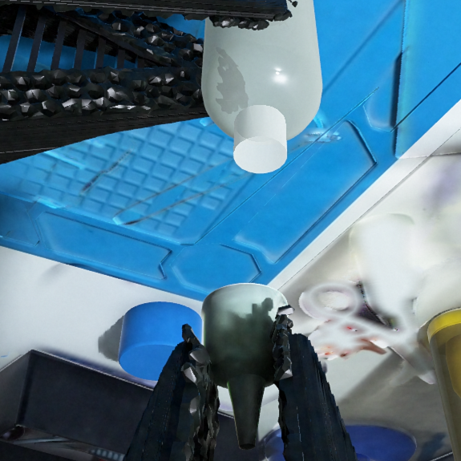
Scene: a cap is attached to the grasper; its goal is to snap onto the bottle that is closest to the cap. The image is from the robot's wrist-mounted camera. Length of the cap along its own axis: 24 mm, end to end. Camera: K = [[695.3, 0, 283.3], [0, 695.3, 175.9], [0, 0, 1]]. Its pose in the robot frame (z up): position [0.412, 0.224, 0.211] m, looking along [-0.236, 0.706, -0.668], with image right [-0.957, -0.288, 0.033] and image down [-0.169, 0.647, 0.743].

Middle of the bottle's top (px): x=260, y=155
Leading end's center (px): x=244, y=307
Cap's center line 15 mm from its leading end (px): x=246, y=390
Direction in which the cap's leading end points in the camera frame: [-0.06, -0.74, 0.67]
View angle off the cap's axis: 58.4°
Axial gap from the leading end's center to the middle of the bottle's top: 33.9 mm
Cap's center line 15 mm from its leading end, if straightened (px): x=244, y=390
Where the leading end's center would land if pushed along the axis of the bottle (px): x=245, y=162
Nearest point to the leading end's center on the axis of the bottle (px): x=262, y=300
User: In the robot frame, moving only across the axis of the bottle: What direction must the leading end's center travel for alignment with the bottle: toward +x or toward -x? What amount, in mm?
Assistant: 2.4 mm -x
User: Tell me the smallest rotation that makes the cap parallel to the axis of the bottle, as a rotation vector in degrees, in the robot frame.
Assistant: [-1, 1, 0]
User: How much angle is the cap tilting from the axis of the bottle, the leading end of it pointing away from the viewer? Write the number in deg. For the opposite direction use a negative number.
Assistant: +0.2
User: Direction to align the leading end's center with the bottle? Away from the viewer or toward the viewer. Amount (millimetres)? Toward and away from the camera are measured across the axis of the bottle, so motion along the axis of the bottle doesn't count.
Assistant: 1.9 mm toward
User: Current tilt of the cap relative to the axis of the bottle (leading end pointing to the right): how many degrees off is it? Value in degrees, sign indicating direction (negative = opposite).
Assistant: -1.4
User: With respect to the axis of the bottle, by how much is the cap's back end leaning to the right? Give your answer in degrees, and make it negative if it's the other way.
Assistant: +1.4
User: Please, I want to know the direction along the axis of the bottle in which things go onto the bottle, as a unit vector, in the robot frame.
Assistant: [0.00, 0.00, -1.00]
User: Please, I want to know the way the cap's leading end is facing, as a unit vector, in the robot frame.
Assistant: [0.02, 0.01, -1.00]
